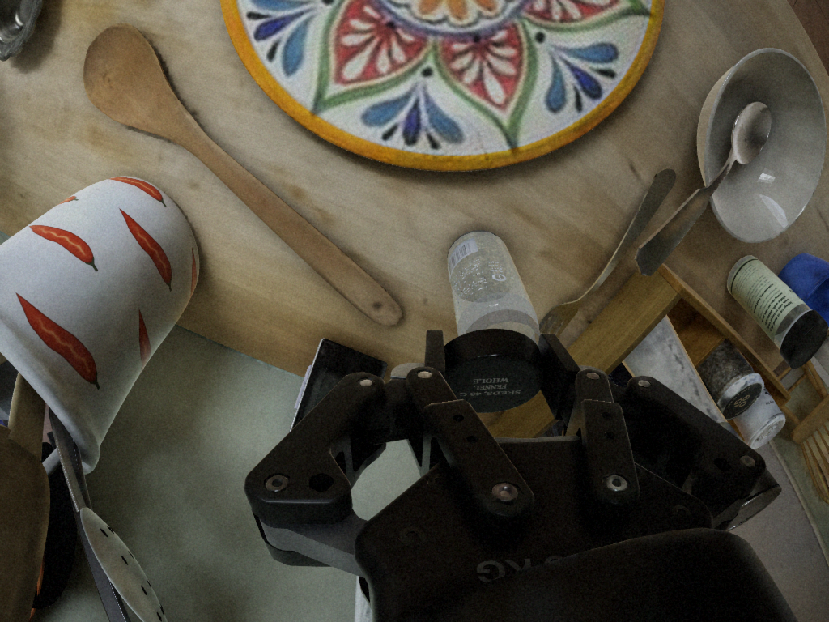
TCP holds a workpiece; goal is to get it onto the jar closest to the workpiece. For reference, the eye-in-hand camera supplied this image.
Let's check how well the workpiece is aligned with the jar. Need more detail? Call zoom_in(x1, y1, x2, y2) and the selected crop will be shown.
zoom_in(360, 230, 580, 450)
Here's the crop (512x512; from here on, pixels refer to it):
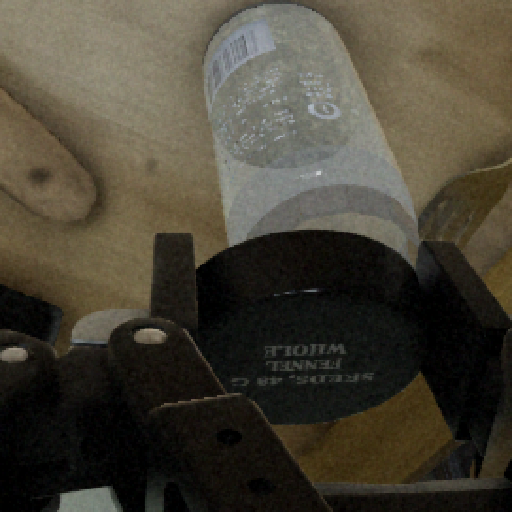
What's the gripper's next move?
Tilt the workpiece's rear end 6° right and 9° closer to the camera, pivoting on its leading end. Move the workpiece 0.009 m right and 0.016 m farther from the camera. Then slide it straight on.
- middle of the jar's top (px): (335, 280)
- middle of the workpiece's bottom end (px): (298, 308)
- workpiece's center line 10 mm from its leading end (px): (302, 351)
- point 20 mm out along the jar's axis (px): (353, 346)
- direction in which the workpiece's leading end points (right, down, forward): [0.05, -0.73, 0.68]
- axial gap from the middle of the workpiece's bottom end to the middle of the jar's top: 0.021 m
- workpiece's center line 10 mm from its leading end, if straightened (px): (306, 345)
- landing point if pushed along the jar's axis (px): (283, 238)
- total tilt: 11°
